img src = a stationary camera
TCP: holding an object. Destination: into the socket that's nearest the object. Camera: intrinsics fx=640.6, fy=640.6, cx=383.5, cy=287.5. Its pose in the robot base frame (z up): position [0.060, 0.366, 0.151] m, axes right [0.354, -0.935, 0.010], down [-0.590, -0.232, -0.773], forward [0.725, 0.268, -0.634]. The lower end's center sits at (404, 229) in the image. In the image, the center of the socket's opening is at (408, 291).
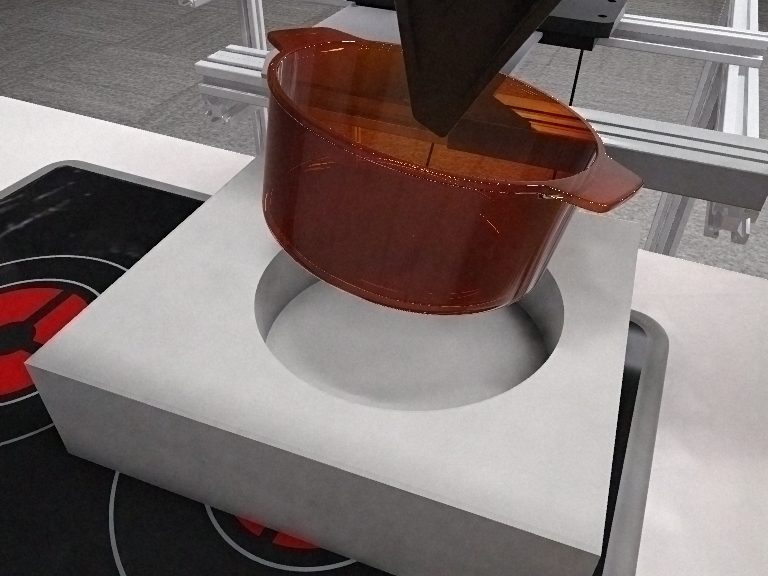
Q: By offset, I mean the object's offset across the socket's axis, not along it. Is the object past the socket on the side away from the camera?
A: Yes
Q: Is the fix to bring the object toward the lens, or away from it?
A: Toward the lens, 17 mm.
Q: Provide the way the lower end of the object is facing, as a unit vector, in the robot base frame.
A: [-0.12, 0.18, -0.98]
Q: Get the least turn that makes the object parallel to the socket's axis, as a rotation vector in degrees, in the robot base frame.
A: [-10, -7, 0]
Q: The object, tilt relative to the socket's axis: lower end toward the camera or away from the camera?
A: Toward
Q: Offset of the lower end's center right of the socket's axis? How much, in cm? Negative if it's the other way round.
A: -0.2
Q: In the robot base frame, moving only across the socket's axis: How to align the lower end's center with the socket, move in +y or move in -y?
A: -y
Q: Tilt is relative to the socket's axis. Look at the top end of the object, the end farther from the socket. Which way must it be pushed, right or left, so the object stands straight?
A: Left
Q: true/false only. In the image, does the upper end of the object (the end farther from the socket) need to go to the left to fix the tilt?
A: true
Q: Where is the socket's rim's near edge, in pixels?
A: (404, 410)
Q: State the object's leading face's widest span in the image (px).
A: 281 px
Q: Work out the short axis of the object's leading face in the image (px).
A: 142 px
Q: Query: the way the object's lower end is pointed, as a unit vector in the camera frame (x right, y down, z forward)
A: [-0.22, 0.79, 0.58]
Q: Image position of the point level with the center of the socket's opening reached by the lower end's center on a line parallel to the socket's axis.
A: (403, 253)
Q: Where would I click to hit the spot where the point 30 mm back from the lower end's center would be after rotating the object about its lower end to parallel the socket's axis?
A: (407, 131)
